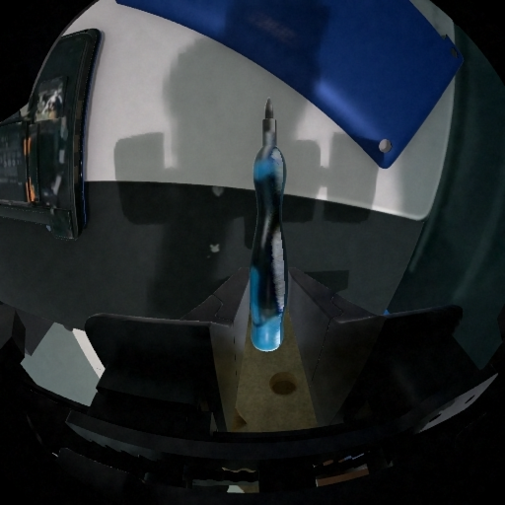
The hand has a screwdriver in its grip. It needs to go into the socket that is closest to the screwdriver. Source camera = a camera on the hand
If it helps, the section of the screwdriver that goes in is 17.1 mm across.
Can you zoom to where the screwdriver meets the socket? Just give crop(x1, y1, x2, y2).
crop(120, 230, 370, 480)
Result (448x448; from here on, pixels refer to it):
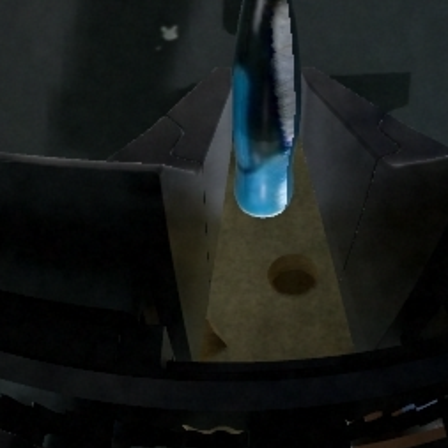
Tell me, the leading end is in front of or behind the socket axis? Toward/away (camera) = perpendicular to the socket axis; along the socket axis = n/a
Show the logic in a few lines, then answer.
Leading end at [262, 205], socket at [292, 274]
Gap along the axis ≈ 34.3 mm
Pushed straight in, it lands at [271, 261]
Its miss has a component of 15.0 px away from the viewer
Scale that way ≈ 2.33 px/mm
Offset = 15.0 / 2.33 = 6.4 mm
=> Behind
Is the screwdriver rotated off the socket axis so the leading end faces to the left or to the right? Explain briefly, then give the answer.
Leading end at [262, 205]
50 mm back along its center line: [267, 46]
If it were straight, that would be at [242, 66]
The difference has a component of 27.6 px to the right
At about 4.22 px/mm, that's 27.6 / 4.22 = 6.5 mm
Its back end leans asin(6.5 / 50) = 7° that way, so its leading end points to the left
=> Left
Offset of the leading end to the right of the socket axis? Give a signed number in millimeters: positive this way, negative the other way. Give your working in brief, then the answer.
Leading end at [262, 205], socket at [292, 274]
Gap along the axis ≈ 34.3 mm
Pushed straight in, it lands at [271, 261]
Its miss has a component of 20.2 px to the left
Scale that way ≈ 2.83 px/mm
Offset = 20.2 / 2.83 = 7.1 mm
=> -7.1
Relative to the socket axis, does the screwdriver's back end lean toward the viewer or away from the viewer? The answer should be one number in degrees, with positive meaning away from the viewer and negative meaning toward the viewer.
+12
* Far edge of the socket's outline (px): [290, 253]
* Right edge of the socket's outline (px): [318, 270]
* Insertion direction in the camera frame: [0.13, 0.87, 0.47]
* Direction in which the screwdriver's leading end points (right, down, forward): [0.00, 0.96, 0.28]
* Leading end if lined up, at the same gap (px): [288, 219]
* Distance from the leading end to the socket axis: 9.6 mm
